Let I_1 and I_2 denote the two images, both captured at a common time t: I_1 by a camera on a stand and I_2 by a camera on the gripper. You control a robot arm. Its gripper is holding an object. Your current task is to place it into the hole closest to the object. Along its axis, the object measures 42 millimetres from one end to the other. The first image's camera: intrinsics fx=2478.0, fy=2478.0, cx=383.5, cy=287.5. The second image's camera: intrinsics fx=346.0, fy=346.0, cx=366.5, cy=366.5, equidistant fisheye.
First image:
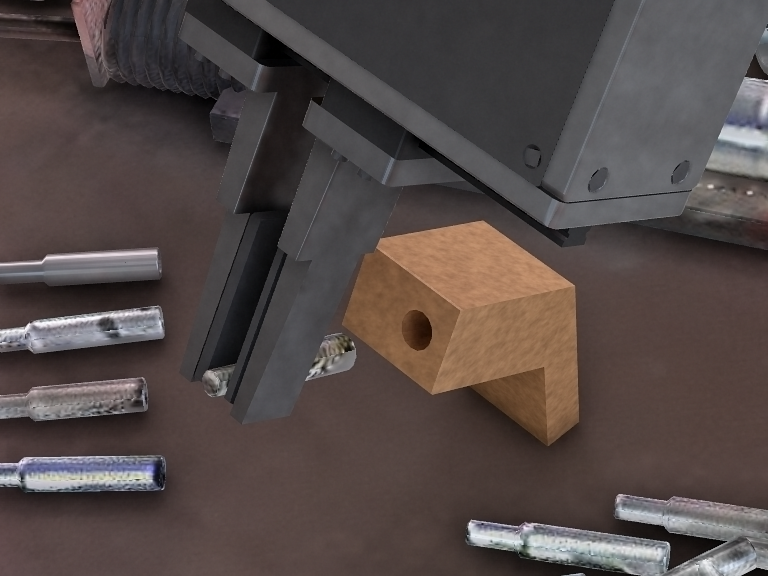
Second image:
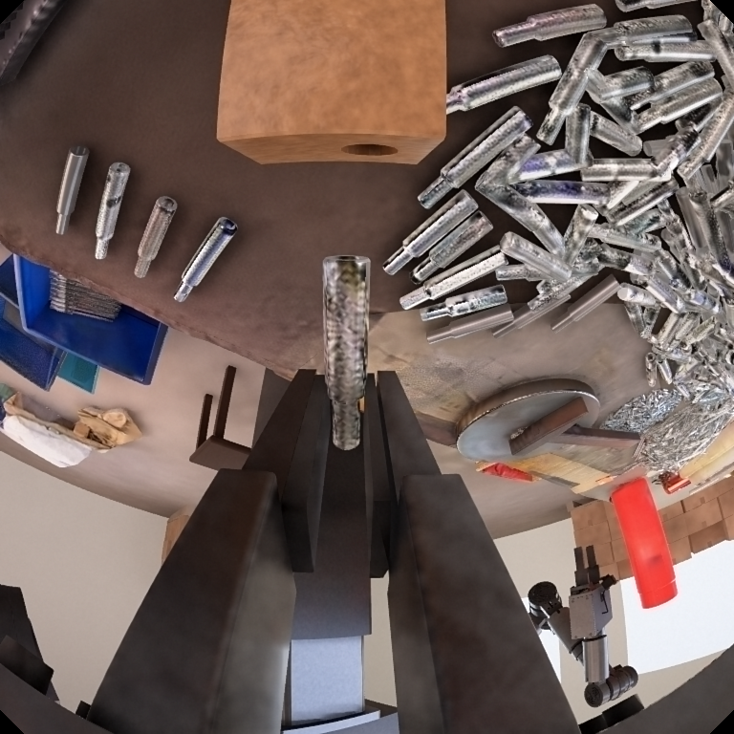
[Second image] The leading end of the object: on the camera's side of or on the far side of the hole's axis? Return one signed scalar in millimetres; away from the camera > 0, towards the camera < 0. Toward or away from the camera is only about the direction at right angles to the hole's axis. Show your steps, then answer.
The second image: leading end at (346, 257), hole at (369, 150)
The first image: leading end at (343, 351), hole at (416, 330)
Let g be the gap along the axis, d the offset away from the second image's camera, and s the offset to the right in the second image
s ≈ -3.5 mm
In the second image it looks 20.1 mm out along the axis: 0.98 g + 0.21 d + 0.01 s = 20.1
In the first image it looks 1.2 mm across the axis (down is positive): 0.76 d + 0.65 s = 1.2
Solving: g = 19.6 mm, d = 4.6 mm
Final answer: 4.6
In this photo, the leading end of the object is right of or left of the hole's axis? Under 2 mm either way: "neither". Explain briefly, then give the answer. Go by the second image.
Leading end at (346, 257), hole at (369, 150)
Gap along the axis ≈ 19.6 mm
Pushed straight in, it lands at (349, 154)
Its miss has a component of 20.2 px left
Scale that way ≈ 5.74 px/mm
Offset = 20.2 / 5.74 = 3.5 mm
Final answer: left
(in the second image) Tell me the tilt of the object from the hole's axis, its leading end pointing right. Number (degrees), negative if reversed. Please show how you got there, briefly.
Leading end at (346, 257)
30 mm back along its center line: (346, 398)
If it were straight, that would be at (345, 399)
The difference has a component of 0.7 px right
At about 4.62 px/mm, that's 0.7 / 4.62 = 0.2 mm
Its tail end leans asin(0.2 / 30) = 0° that way
Final answer: 0
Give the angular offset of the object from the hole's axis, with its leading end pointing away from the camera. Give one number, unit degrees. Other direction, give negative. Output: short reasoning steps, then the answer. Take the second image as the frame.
Leading end at (346, 257)
30 mm back along its center line: (346, 398)
If it were straight, that would be at (345, 399)
The difference has a component of 1.0 px away from the camera
At about 2.26 px/mm, that's 1.0 / 2.26 = 0.4 mm
Its tail end leans asin(0.4 / 30) = 1° that way, so its leading end points towards the camera
Final answer: -1
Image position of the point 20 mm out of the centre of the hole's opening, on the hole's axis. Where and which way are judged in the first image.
(358, 343)
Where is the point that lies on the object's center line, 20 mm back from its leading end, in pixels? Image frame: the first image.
(282, 366)
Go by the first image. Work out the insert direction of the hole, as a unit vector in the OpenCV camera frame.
[0.68, -0.14, 0.72]
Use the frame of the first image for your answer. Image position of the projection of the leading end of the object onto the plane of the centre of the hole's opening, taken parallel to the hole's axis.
(401, 338)
